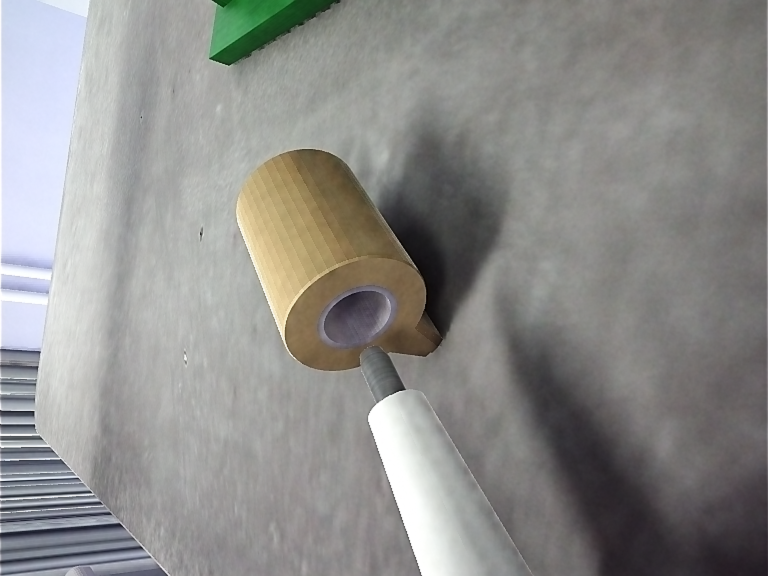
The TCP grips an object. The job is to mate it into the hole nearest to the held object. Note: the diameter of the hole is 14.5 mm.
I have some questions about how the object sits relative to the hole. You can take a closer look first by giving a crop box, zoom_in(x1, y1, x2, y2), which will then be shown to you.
zoom_in(140, 120, 530, 510)
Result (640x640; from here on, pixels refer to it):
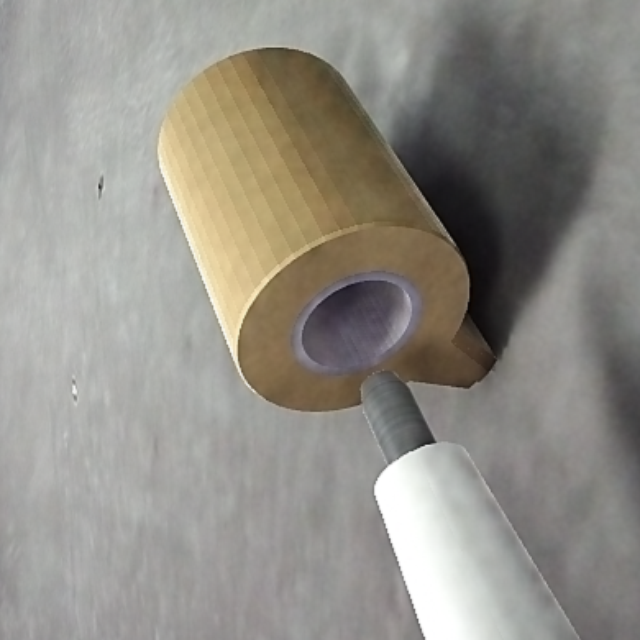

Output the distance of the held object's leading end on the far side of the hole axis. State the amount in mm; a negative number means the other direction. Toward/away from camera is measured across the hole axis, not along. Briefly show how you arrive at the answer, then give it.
Leading end at [377, 381], hole at [357, 325]
Gap along the axis ≈ 9.6 mm
Pushed straight in, it lands at [349, 326]
Its miss has a component of 2.4 px to the near side
Scale that way ≈ 5.35 px/mm
Offset = 2.4 / 5.35 = 0.4 mm
Answer: -0.4

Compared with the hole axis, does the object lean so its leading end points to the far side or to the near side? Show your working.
If it were straight, the object would be seen about 52° from end-on
It's seen about 58° from end-on
Its tail end leans 58 - 52 = 6° to the far side, so its leading end points to the near side
Answer: Near side

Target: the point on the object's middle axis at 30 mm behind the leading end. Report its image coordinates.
[486, 612]

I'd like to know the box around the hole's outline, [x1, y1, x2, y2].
[301, 280, 411, 367]

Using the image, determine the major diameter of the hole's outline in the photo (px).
117 px

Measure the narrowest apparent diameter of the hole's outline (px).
77 px

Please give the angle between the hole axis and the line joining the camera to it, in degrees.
49 degrees

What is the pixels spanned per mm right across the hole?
8.1

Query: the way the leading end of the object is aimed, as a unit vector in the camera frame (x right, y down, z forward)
[-0.37, -0.71, 0.60]

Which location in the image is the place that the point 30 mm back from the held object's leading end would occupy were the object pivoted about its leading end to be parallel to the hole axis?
[488, 597]

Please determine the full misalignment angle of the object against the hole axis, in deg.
6 degrees
